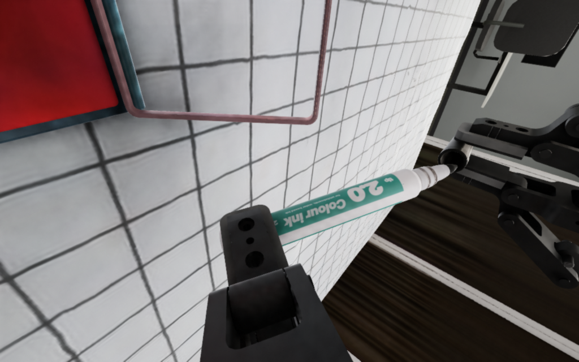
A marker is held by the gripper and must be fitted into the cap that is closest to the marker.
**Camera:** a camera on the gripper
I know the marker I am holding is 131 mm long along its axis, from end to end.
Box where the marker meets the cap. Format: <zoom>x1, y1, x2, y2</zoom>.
<zoom>430, 100, 530, 200</zoom>
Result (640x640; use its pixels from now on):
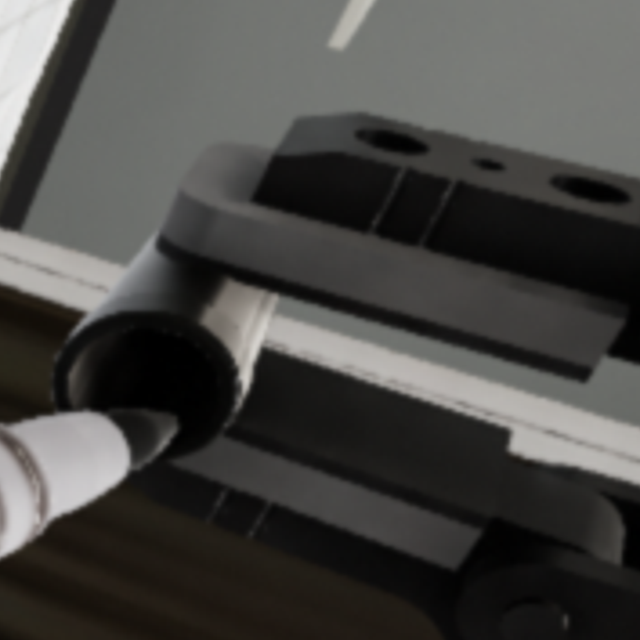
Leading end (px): (171, 422)
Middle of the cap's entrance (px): (141, 390)
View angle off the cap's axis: 25°
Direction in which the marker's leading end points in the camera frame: [0.93, -0.30, 0.20]
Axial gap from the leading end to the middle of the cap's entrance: 19.4 mm
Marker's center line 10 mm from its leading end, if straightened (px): (146, 470)
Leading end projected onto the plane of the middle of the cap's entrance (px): (215, 341)
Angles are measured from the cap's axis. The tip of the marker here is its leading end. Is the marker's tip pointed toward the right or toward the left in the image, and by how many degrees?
Toward the right, 30°
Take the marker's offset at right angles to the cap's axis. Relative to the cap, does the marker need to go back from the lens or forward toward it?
Back from the lens, 7.2 mm.
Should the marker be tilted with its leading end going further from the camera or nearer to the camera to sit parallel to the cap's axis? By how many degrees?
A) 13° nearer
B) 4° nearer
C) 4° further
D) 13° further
D
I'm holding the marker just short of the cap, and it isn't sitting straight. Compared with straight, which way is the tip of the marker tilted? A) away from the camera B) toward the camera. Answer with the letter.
B
